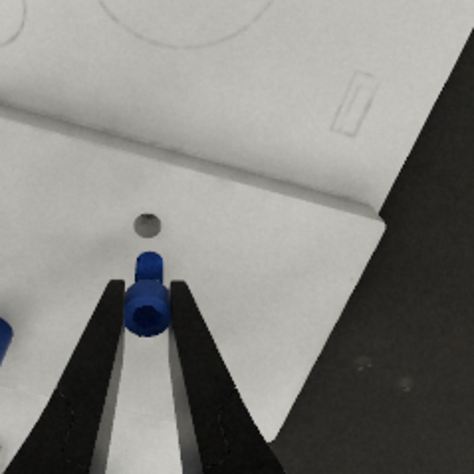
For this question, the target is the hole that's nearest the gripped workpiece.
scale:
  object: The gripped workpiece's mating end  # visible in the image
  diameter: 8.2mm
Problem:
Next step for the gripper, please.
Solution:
Tilt the gripped workpiece's tail end 2° further from the camera, pivoting on its leading end. Shift the gripped workpiece 1.6 mm to the left and 2.5 mm nearer to the camera. Then push it straight in.
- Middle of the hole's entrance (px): [147, 226]
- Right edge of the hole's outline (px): [161, 227]
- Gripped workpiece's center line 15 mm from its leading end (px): [148, 288]
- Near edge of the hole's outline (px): [148, 213]
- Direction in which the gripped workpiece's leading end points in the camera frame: [-0.01, -0.43, 0.90]
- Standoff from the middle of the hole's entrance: 18.1 mm
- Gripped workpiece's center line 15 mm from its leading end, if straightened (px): [147, 290]
